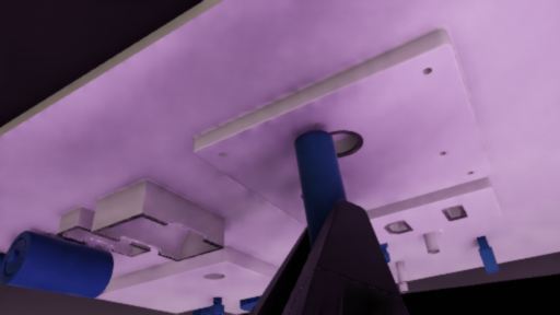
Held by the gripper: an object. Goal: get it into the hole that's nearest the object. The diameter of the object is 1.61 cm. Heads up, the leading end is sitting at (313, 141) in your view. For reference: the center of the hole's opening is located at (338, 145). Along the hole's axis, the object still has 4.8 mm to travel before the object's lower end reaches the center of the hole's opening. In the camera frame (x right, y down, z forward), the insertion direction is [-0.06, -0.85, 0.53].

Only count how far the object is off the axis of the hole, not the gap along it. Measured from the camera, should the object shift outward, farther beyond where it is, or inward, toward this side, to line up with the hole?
Outward
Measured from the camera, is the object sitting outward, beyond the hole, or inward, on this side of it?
Inward
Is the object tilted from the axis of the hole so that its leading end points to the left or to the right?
Left
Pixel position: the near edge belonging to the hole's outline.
(336, 134)
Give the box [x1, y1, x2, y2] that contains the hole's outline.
[318, 133, 357, 155]
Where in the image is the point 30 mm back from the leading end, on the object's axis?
(326, 206)
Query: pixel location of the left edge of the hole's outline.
(318, 147)
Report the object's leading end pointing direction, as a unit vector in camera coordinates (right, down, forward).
[-0.11, -0.83, 0.54]
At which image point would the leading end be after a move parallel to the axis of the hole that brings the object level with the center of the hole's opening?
(312, 131)
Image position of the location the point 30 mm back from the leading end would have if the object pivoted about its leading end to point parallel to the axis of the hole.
(321, 207)
